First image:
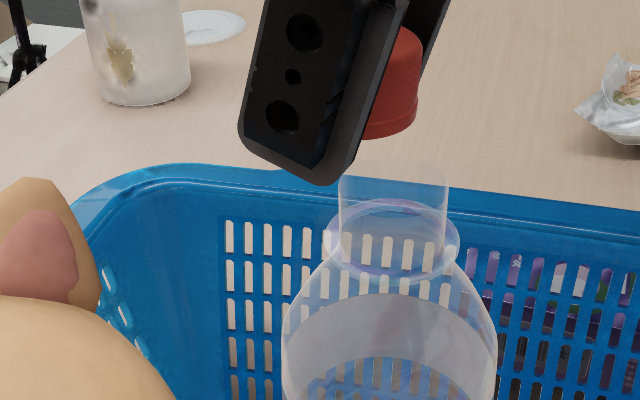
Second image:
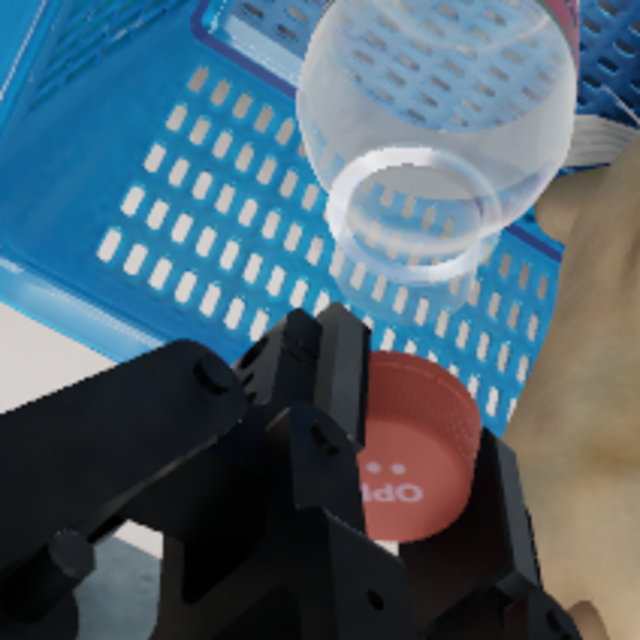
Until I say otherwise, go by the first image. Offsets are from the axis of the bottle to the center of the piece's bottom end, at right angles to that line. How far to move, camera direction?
5.7 mm away from the camera.
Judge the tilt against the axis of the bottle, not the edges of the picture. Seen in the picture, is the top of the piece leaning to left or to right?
right
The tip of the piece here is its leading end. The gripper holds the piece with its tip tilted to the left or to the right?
The tip is tilted to the left.
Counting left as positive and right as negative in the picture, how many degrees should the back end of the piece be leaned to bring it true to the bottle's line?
4.5°
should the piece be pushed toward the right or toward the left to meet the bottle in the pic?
toward the right
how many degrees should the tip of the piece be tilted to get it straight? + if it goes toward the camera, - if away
-3.0°
